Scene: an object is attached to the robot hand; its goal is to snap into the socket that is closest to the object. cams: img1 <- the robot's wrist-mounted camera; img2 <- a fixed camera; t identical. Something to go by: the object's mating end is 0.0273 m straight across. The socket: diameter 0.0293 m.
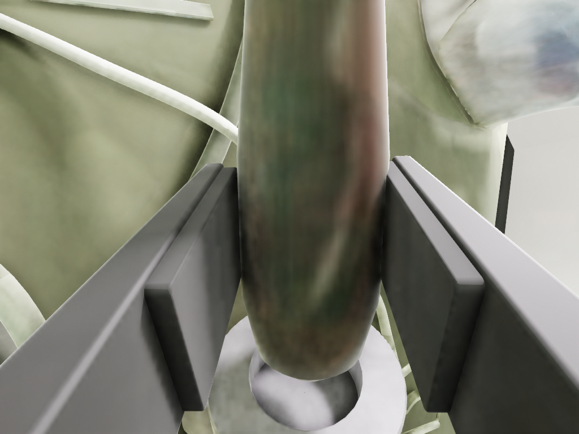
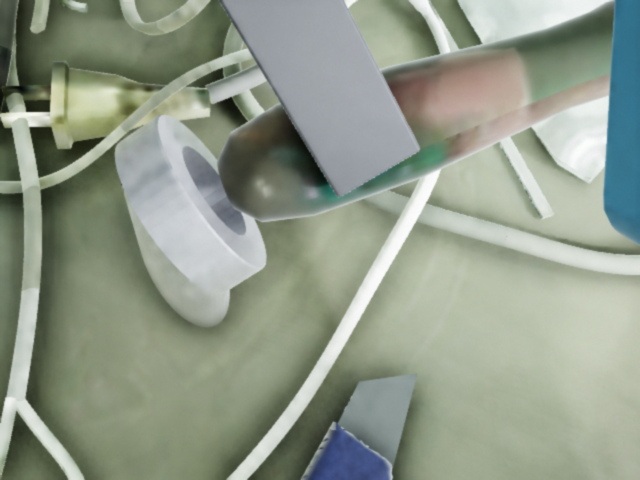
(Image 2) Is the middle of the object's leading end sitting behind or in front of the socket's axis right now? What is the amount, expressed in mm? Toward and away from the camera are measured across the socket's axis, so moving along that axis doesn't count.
1 mm in front

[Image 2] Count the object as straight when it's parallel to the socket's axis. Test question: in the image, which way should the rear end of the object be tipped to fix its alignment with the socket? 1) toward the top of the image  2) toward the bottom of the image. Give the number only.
1

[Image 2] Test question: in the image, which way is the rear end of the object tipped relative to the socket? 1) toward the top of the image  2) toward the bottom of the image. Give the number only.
2

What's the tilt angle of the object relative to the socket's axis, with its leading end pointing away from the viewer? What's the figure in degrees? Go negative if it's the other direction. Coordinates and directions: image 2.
-4

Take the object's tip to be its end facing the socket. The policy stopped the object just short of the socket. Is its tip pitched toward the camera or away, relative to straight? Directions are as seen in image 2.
Its tip is pitched toward the camera.
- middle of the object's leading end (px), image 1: x=308, y=363
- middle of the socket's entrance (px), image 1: x=305, y=369
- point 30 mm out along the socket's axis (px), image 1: x=308, y=283
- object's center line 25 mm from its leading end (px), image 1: x=309, y=274
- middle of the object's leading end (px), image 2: x=222, y=186
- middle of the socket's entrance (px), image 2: x=215, y=190
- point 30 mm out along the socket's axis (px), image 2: x=304, y=131
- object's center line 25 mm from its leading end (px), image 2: x=307, y=156
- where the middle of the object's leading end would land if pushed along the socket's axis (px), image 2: x=214, y=191
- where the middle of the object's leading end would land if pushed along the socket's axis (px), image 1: x=308, y=370
